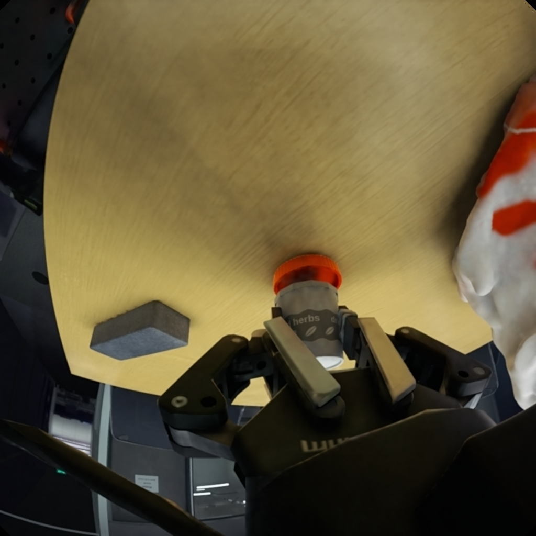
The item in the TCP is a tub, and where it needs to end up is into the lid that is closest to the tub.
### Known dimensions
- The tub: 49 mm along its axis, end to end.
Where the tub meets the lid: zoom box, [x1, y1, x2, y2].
[240, 240, 370, 370]
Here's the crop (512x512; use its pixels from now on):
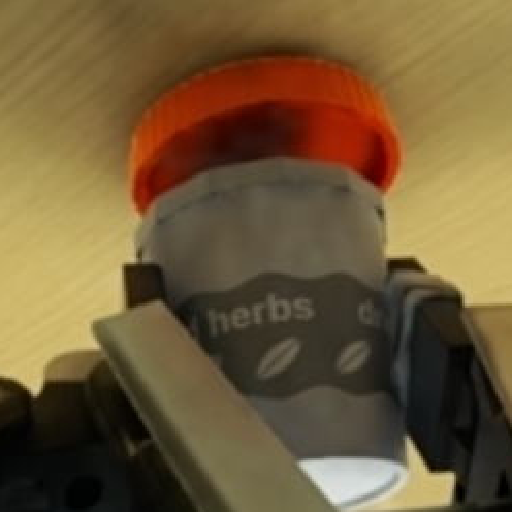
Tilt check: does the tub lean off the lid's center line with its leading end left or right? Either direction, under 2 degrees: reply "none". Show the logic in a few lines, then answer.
Leading end at (260, 229)
30 mm back along its center line: (281, 384)
If it were straight, that would be at (285, 383)
The difference has a component of 3.5 px left
At about 6.05 px/mm, that's 3.5 / 6.05 = 0.6 mm
Its back end leans asin(0.6 / 30) = 1° that way, so its leading end points right
=> none
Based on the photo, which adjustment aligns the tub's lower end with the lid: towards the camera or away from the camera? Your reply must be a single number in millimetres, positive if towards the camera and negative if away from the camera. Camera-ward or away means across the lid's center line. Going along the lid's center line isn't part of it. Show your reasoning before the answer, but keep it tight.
Leading end at (260, 229), lid at (268, 183)
Gap along the axis ≈ 11.3 mm
Pushed straight in, it lands at (252, 177)
Its miss has a component of 8.6 px towards the camera
Scale that way ≈ 2.89 px/mm
Offset = 8.6 / 2.89 = 3.0 mm
=> -3.0
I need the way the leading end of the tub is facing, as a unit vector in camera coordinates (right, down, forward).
[-0.04, -0.79, 0.61]
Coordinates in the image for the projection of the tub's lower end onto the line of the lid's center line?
(277, 234)
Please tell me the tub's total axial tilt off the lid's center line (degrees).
1 degree
